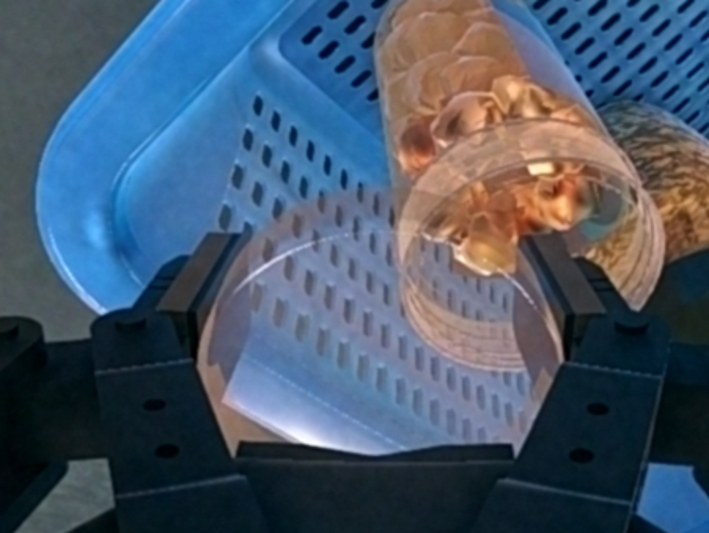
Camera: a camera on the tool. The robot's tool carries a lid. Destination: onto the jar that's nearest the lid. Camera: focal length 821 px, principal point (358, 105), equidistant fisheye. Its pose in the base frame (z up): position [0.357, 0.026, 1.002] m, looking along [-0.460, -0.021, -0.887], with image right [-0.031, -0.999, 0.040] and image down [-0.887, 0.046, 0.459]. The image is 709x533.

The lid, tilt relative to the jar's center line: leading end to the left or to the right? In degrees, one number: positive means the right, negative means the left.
0
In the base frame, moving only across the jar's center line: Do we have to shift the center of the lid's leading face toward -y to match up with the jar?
yes
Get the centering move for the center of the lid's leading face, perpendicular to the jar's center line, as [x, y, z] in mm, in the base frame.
[-10.3, -32.6, 0.0]
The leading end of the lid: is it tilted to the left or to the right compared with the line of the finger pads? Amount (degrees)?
left, 1°
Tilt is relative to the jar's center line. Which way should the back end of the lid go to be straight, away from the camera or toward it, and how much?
Away from the camera, 15 degrees.
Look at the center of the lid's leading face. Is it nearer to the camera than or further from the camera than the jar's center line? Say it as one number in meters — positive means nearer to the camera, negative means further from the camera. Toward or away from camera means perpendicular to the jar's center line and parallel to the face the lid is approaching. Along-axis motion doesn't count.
+0.0169
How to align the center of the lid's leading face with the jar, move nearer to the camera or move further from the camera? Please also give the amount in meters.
further, 0.0169 m
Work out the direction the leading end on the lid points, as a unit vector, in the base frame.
[-0.25, -0.06, -0.97]
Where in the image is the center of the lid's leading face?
(380, 344)
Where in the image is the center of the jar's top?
(536, 275)
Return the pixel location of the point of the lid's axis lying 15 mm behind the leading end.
(380, 394)
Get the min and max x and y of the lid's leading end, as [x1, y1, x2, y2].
[214, 185, 547, 475]
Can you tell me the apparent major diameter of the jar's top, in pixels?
271 px
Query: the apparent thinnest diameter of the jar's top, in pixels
202 px
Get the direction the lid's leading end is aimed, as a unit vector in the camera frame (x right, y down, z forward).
[0.03, -0.22, 0.97]
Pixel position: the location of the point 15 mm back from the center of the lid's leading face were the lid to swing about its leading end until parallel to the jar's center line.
(386, 413)
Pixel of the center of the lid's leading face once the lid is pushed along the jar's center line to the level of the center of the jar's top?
(371, 244)
